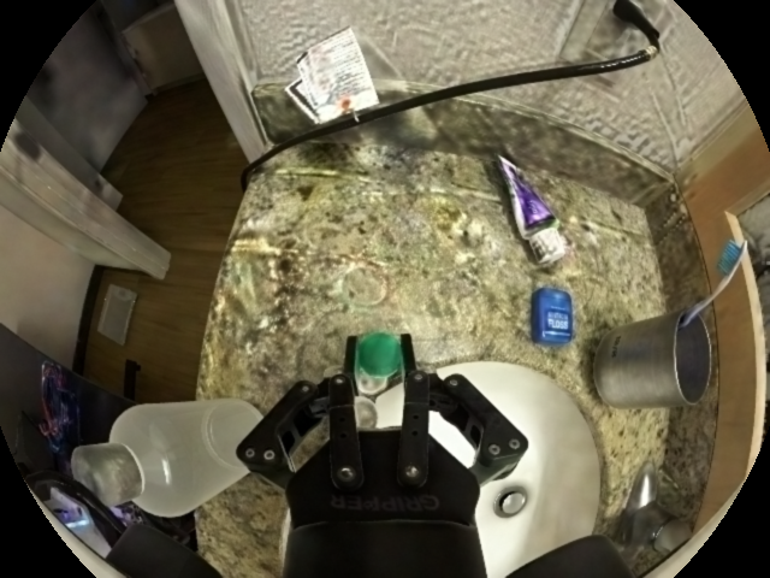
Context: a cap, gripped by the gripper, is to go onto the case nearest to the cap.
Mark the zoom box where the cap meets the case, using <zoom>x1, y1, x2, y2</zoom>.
<zoom>300, 300, 430, 430</zoom>
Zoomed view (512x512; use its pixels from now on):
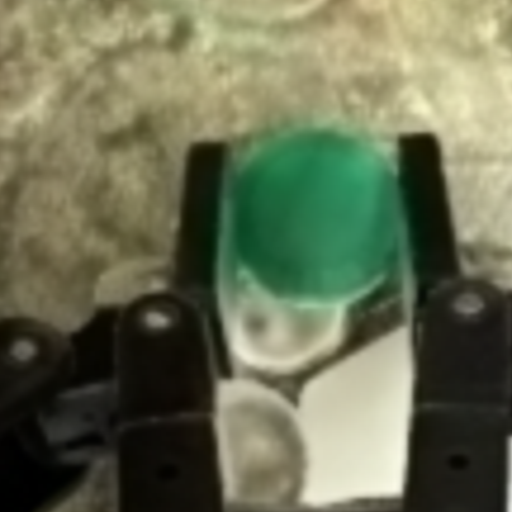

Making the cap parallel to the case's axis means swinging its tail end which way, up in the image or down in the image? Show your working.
Leading end at (315, 222)
10 mm back along its center line: (315, 210)
If it were straight, that would be at (316, 218)
The difference has a component of 8.3 px up in the image
At about 5.84 px/mm, that's 8.3 / 5.84 = 1.4 mm
Its tail end leans asin(1.4 / 10) = 8° that way, so its leading end points down in the image
Final answer: down

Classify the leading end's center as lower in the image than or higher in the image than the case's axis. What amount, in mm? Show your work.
Leading end at (315, 222), case at (282, 305)
Gap along the axis ≈ 19.8 mm
Pushed straight on, it lands at (315, 228)
Its miss has a component of 77.1 px up in the image
Scale that way ≈ 5.07 px/mm
Offset = 77.1 / 5.07 = 15.2 mm
Final answer: higher, 15.2 mm

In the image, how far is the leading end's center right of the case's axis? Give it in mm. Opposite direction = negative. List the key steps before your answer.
Leading end at (315, 222), case at (282, 305)
Gap along the axis ≈ 19.8 mm
Pushed straight on, it lands at (315, 228)
Its miss has a component of 32.5 px right
Scale that way ≈ 5.14 px/mm
Offset = 32.5 / 5.14 = 6.3 mm
Final answer: 6.3
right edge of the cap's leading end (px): (405, 221)
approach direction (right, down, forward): [-0.02, 0.30, 0.95]
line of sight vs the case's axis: 2°
